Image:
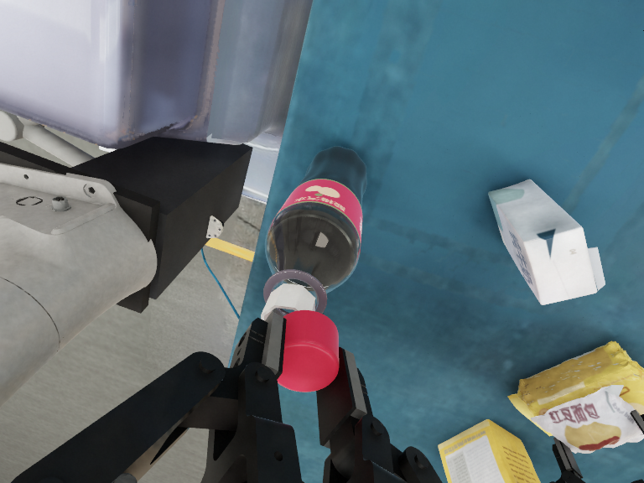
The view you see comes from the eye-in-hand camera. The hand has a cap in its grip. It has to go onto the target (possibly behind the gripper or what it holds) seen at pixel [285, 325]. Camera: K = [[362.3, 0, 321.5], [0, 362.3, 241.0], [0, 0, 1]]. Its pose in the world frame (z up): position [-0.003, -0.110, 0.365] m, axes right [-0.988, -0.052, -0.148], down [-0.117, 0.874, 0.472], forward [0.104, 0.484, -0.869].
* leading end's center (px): [306, 335]
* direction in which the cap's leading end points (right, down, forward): [0.03, -0.47, 0.88]
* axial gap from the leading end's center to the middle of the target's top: 2 mm
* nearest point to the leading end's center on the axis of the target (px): [283, 328]
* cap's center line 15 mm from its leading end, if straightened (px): [299, 359]
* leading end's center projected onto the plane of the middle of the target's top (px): [307, 332]
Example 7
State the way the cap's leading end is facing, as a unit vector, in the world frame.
[0.12, 0.02, -0.99]
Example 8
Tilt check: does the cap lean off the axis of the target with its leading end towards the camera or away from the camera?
away
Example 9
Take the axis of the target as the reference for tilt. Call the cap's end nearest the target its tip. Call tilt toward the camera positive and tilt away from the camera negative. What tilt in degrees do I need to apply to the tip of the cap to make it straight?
+2°
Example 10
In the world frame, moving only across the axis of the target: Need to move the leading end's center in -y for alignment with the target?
yes
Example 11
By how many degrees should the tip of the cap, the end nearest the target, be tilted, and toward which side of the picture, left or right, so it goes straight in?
7° to the right
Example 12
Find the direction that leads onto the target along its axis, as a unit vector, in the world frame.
[0.00, 0.00, -1.00]
